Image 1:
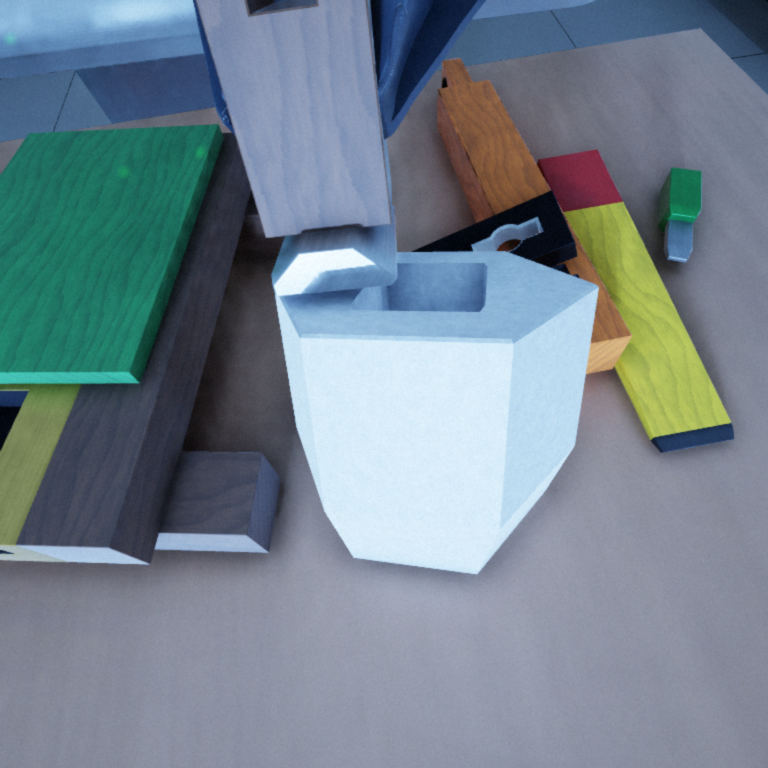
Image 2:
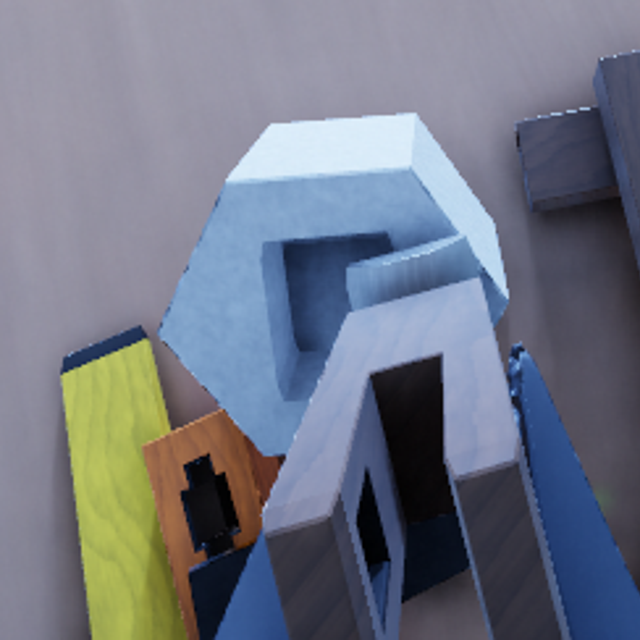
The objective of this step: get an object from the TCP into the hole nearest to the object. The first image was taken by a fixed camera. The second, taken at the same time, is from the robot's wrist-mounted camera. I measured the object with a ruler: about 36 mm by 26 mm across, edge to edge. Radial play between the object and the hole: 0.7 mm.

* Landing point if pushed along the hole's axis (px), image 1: (343, 281)
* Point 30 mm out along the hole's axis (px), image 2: (310, 413)
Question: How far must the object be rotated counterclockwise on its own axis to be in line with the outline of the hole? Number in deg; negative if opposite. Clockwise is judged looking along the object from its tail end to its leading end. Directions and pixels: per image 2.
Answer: -10
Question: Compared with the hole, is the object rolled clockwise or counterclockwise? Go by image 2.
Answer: Counterclockwise
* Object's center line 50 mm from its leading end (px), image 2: (424, 451)
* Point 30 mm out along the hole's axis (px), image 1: (422, 136)
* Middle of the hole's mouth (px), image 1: (425, 283)
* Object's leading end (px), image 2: (428, 333)
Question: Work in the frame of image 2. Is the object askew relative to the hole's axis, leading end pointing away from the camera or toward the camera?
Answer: Away
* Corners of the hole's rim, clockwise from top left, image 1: (383, 263), (487, 262), (484, 312), (345, 310)
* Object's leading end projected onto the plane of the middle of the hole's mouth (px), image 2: (428, 316)
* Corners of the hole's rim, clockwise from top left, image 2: (257, 242), (391, 230), (406, 390), (279, 402)
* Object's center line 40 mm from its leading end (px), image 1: (301, 48)
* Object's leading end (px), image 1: (341, 254)
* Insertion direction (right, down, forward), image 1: [0.05, 0.88, 0.46]
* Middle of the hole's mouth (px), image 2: (334, 318)
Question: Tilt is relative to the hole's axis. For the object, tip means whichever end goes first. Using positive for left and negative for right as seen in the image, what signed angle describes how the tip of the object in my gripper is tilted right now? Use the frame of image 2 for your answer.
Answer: -2°
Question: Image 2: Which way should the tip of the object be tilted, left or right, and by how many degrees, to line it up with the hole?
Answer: Left, 2 degrees
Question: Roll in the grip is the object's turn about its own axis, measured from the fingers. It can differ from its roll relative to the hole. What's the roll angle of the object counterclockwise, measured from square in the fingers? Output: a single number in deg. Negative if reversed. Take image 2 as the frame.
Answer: 13
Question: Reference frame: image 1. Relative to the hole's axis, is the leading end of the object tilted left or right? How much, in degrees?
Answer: Right, 4°
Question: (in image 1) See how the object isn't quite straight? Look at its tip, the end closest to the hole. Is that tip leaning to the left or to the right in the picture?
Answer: Right
